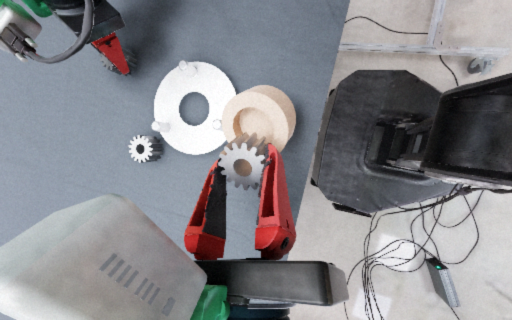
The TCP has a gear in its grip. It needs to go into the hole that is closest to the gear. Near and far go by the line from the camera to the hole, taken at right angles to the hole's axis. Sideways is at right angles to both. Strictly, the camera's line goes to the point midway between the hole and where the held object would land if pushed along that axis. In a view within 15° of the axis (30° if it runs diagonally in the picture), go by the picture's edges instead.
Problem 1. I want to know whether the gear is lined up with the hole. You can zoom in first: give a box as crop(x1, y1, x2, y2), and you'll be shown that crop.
crop(230, 80, 350, 200)
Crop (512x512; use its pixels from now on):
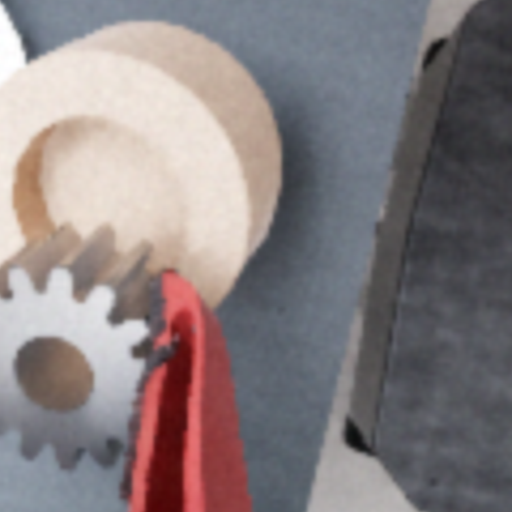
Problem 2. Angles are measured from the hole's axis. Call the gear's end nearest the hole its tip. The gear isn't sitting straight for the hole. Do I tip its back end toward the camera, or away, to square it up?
Away
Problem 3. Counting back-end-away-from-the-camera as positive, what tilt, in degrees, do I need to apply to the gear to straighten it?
7 degrees
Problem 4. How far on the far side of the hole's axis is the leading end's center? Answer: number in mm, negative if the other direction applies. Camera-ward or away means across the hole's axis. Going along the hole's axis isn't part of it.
3.9
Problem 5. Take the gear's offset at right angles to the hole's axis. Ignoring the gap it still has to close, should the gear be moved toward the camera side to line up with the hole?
Yes
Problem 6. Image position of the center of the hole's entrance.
(97, 211)
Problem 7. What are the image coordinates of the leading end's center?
(98, 318)
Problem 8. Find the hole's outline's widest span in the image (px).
192 px
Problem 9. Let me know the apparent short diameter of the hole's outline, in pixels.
163 px
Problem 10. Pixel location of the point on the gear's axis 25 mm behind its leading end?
(54, 373)
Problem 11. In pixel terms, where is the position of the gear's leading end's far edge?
(40, 377)
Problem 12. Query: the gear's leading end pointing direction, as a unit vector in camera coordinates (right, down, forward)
[0.30, -0.42, 0.86]
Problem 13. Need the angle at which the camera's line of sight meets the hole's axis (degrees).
31 degrees
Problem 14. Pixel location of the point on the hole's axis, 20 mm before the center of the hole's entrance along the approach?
(60, 245)
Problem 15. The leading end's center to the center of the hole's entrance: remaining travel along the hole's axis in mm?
24.5 mm
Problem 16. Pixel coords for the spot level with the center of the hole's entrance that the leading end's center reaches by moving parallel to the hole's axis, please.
(137, 269)
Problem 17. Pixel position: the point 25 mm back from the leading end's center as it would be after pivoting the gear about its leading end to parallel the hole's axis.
(46, 382)
